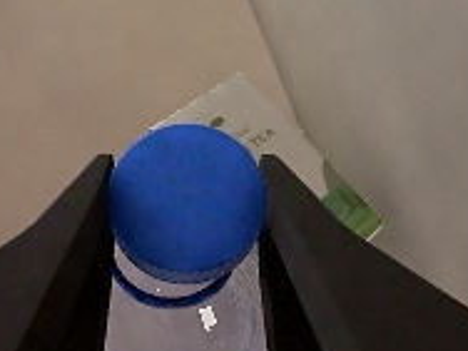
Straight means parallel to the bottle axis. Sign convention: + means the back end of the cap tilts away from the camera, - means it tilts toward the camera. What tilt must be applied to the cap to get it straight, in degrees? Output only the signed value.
+4.7
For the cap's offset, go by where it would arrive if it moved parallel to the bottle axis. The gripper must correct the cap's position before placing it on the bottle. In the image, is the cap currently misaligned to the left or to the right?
To the right
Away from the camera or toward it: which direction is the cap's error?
Away from the camera.
